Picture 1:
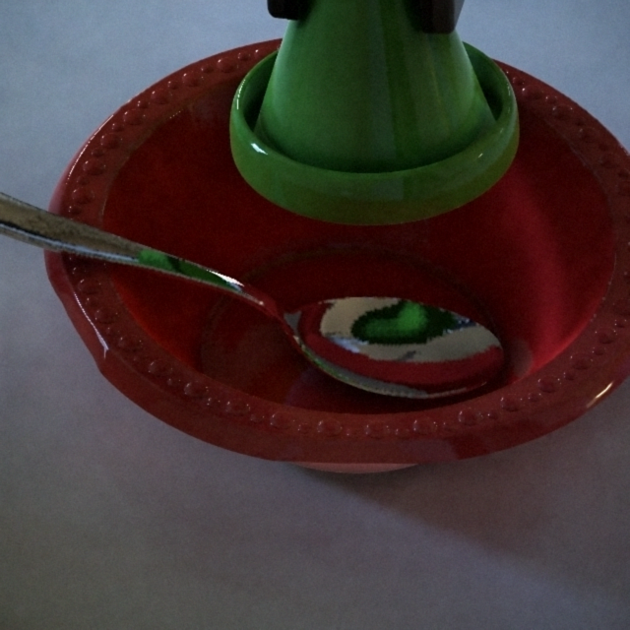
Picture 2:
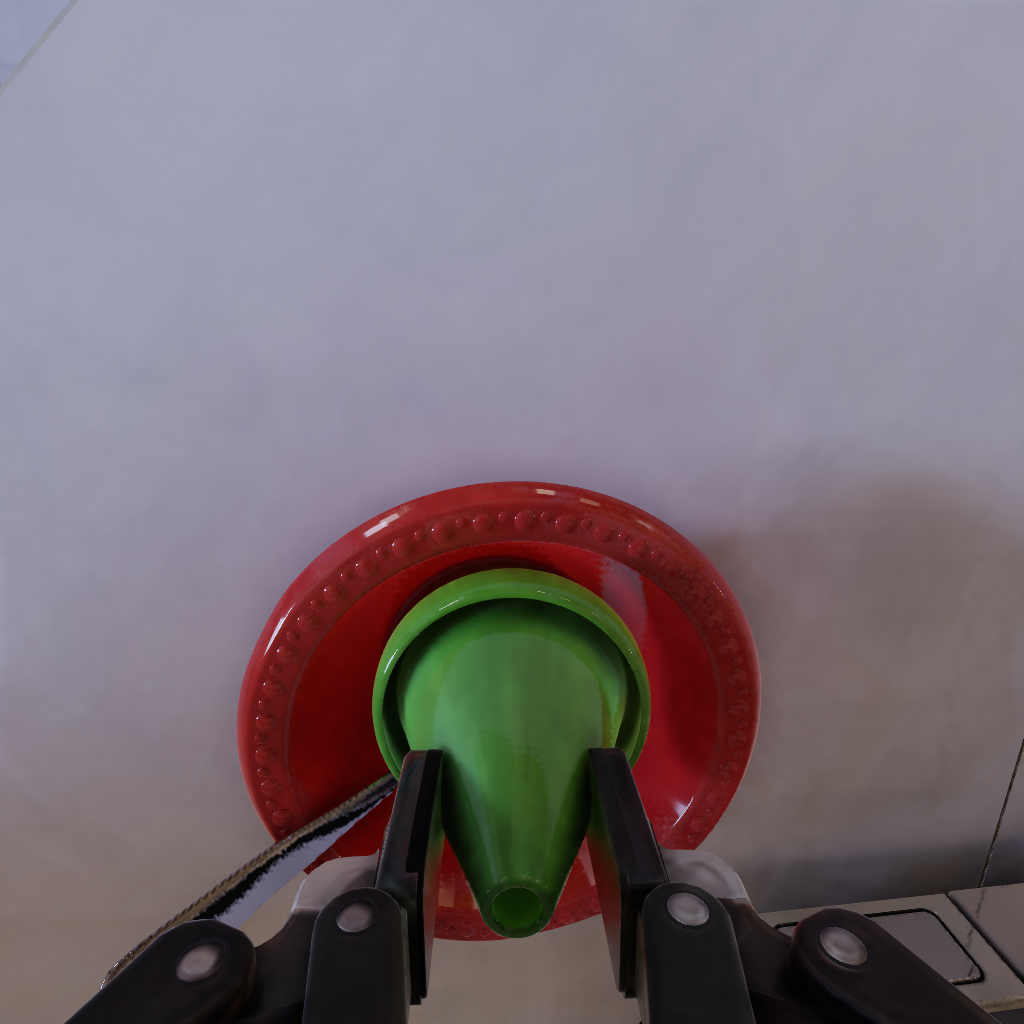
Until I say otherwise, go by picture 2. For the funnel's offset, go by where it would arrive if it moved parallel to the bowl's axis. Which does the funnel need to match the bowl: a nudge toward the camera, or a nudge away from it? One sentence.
It needs a nudge away from the camera.

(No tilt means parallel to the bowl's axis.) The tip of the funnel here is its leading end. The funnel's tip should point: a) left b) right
a

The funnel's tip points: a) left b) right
b

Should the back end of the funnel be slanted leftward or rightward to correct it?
It should be slanted rightward.

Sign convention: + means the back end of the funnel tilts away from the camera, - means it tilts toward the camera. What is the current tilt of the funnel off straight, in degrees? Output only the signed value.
-5
